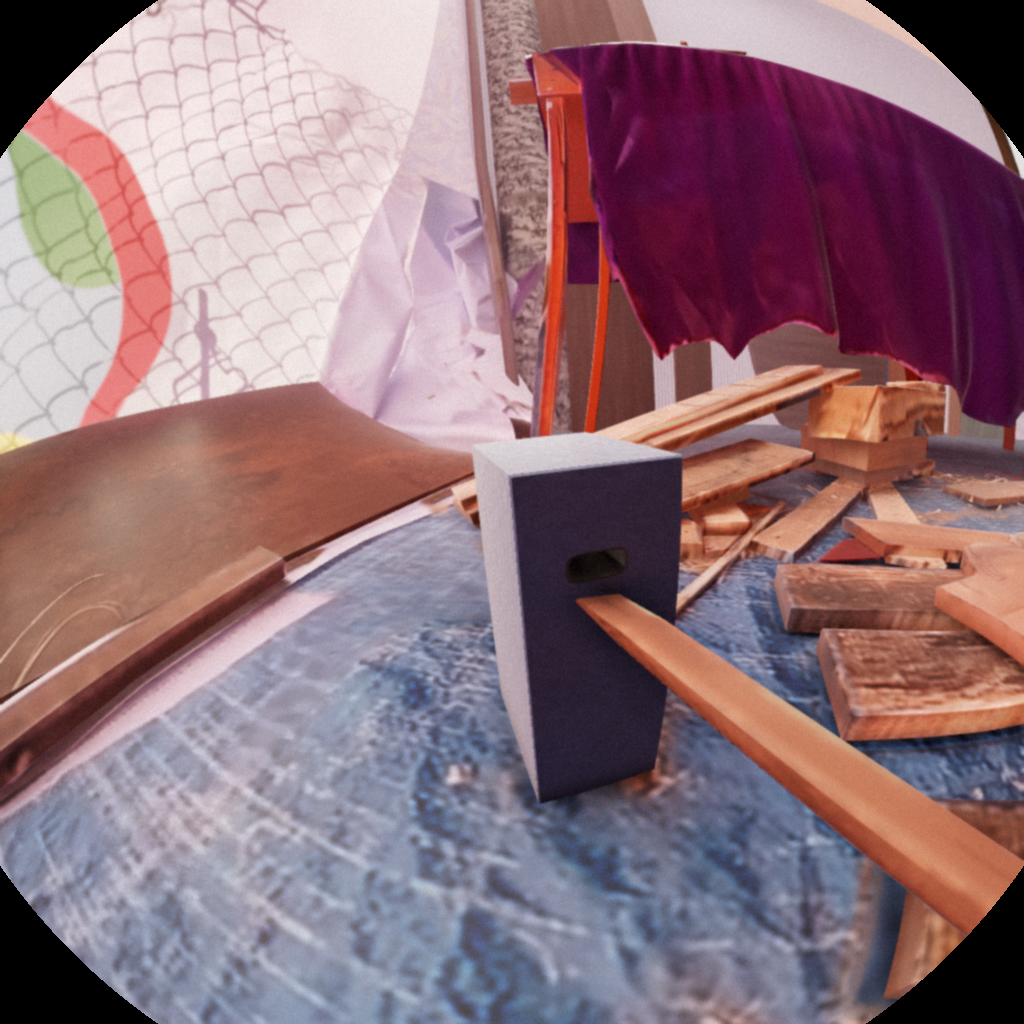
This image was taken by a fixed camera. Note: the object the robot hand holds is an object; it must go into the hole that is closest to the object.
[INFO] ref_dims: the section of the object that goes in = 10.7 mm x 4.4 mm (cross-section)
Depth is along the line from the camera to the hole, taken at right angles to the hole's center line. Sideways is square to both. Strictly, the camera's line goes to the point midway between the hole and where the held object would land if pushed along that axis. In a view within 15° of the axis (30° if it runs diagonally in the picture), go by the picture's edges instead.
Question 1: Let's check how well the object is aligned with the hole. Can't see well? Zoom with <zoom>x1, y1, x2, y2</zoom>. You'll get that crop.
<zoom>550, 520, 770, 740</zoom>
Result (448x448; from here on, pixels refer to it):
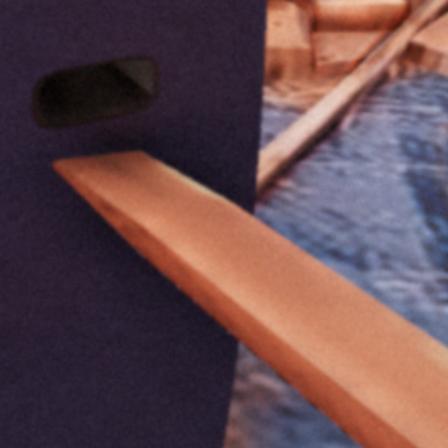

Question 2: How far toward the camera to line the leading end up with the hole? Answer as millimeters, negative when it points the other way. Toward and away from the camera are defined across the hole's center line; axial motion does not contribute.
+4.2

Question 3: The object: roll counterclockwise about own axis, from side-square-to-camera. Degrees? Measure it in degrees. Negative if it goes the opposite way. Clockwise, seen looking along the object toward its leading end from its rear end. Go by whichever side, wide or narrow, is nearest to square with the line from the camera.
+36

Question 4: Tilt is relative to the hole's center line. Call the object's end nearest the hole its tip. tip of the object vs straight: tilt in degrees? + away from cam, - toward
-8°

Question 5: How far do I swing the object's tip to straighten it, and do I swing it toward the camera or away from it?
8°, away from the camera

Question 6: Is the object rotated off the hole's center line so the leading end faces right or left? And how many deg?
6 degrees left

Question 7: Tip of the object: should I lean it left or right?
Right.

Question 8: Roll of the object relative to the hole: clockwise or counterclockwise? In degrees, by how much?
12 degrees clockwise

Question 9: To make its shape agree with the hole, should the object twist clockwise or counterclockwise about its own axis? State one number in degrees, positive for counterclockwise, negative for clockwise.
+12
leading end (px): (98, 158)
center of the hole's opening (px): (97, 92)
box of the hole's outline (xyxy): [39, 60, 152, 124]
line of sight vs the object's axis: 44 degrees
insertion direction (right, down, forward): [-0.22, -0.25, 0.94]
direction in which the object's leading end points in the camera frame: [-0.38, -0.28, 0.88]
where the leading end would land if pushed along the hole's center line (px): (90, 149)
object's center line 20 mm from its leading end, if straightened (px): (199, 269)
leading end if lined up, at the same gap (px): (105, 100)
